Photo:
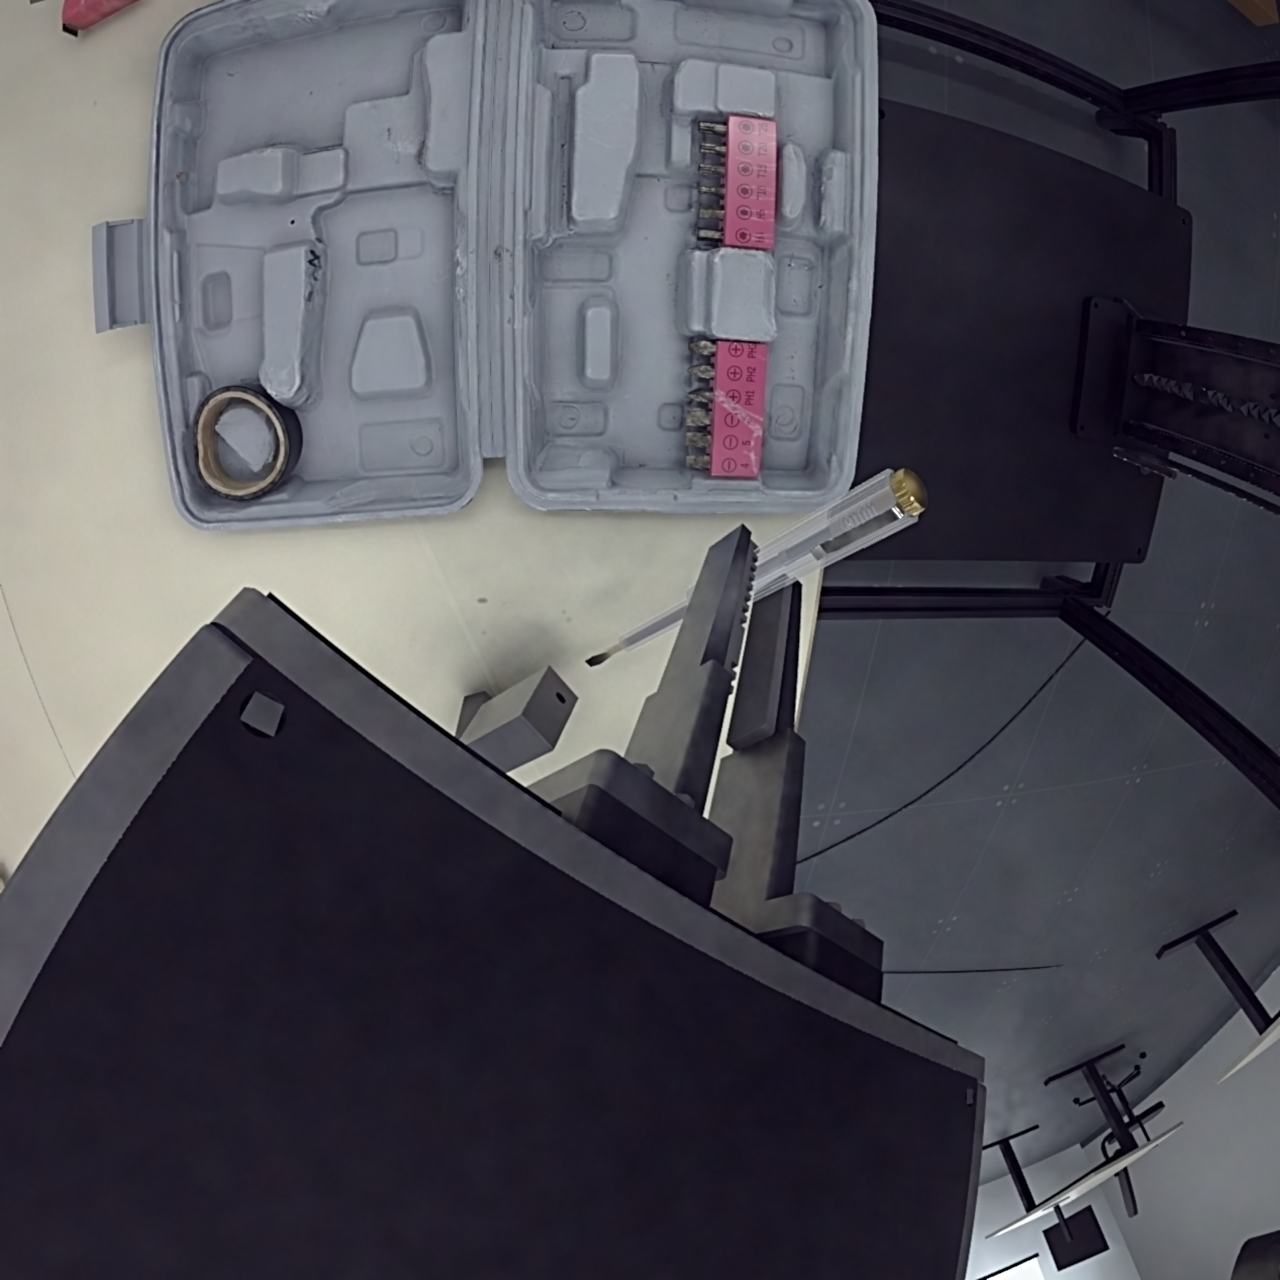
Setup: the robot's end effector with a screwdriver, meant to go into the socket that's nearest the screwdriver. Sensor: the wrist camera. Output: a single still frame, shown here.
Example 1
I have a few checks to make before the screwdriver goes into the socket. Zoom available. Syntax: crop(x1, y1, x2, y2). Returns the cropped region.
crop(510, 580, 660, 730)
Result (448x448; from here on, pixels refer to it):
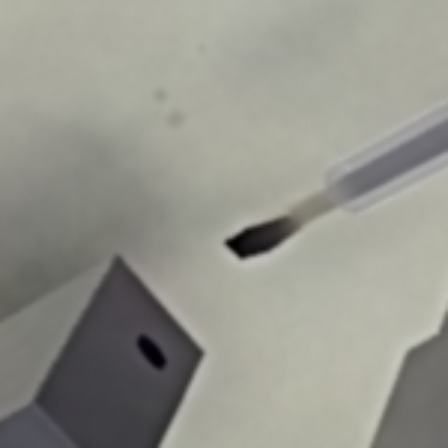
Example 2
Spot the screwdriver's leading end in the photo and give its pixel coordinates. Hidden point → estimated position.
[233, 250]
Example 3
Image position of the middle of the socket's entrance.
[151, 352]
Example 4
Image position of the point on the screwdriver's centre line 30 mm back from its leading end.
[383, 169]
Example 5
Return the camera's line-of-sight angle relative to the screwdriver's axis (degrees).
37.5°
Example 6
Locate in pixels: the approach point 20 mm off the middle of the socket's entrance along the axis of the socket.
[272, 285]
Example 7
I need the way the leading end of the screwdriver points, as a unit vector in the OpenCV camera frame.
[-0.60, 0.32, 0.74]
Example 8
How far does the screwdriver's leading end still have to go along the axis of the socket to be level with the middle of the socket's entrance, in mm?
15.8 mm
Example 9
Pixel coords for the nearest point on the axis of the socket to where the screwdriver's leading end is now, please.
[246, 300]
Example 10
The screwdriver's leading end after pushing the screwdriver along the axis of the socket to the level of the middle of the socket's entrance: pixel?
[139, 303]
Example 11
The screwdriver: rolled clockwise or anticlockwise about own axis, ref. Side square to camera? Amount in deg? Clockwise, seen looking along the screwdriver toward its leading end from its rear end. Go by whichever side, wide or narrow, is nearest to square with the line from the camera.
Unclear from this view: probably between 11.0° anticlockwise and 46.0° anticlockwise. A closer look or another angle would help.
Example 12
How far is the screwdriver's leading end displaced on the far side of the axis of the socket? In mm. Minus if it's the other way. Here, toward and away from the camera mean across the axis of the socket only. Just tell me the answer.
2.7
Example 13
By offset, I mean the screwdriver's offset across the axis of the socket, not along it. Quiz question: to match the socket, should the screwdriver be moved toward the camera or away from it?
Toward it
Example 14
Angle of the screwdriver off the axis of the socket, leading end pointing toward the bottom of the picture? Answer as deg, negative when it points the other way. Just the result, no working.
-1.1
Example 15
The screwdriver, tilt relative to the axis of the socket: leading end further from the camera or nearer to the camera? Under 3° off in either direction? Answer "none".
further
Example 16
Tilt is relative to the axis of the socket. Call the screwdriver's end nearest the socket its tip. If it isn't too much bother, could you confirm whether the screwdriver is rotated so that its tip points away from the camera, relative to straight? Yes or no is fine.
Yes
